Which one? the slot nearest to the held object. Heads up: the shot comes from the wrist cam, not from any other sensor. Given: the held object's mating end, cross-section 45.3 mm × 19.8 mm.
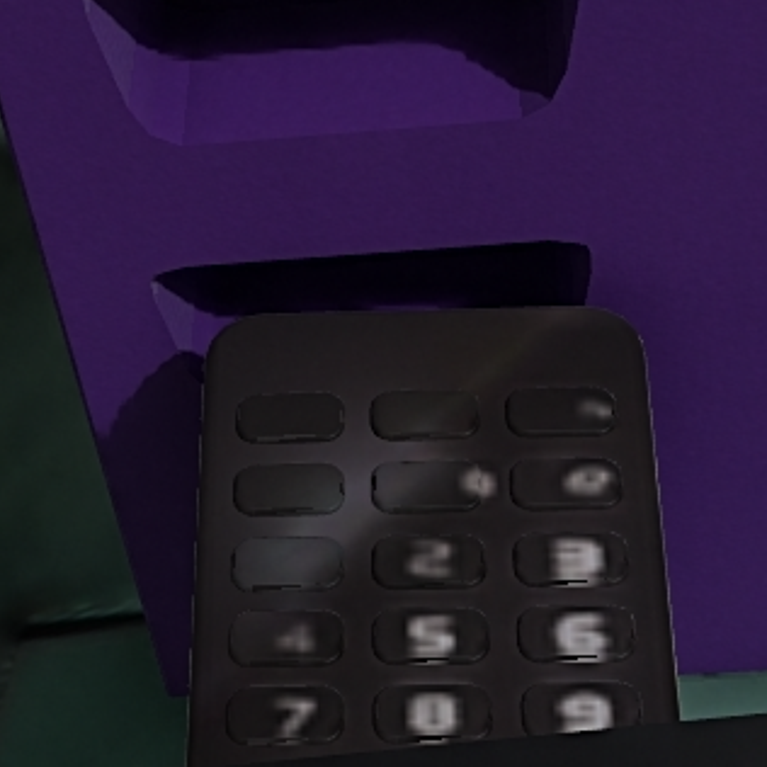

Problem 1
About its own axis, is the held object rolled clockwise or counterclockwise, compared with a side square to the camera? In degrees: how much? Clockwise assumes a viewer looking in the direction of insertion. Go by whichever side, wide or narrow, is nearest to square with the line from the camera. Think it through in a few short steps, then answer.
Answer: Across its leading end, its midline runs from (231, 364) to (614, 356)
Square to the camera, that would run from (232, 367) to (615, 354)
So it's rolled about 1° clockwise
So: Clockwise, 1°

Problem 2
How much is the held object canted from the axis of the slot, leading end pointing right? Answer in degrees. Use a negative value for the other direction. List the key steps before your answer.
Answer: Leading end at (422, 360)
30 mm back along its center line: (427, 591)
If it were straight, that would be at (422, 578)
The difference has a component of 6.2 px right
At about 10.11 px/mm, that's 6.2 / 10.11 = 0.6 mm
Its tail end leans asin(0.6 / 30) = 1° that way, so its leading end points left
So: -1

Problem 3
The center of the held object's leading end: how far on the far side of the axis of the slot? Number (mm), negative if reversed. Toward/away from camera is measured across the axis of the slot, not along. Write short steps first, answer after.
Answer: Leading end at (422, 360), slot at (375, 325)
Gap along the axis ≈ 3.4 mm
Pushed straight in, it lands at (422, 337)
Its miss has a component of 12.6 px away from the camera
Scale that way ≈ 6.68 px/mm
Offset = 12.6 / 6.68 = 1.9 mm
So: 1.9

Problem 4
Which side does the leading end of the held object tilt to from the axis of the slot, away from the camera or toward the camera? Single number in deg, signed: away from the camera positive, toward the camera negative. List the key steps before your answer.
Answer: If it were straight, the held object would be seen about 45° from end-on
It's seen about 50° from end-on
Its tail end leans 50 - 45 = 5° away from the camera, so its leading end points toward the camera
So: -5

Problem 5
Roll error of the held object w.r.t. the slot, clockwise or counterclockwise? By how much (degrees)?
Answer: Clockwise, 5°

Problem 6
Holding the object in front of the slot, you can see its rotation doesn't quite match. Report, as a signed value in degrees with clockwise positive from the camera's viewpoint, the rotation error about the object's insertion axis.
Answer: +5 degrees

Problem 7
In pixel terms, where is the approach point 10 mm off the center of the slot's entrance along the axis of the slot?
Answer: (374, 392)

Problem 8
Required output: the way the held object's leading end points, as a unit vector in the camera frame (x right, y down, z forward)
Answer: [0.02, -0.84, 0.55]

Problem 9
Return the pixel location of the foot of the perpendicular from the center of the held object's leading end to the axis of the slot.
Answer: (375, 348)
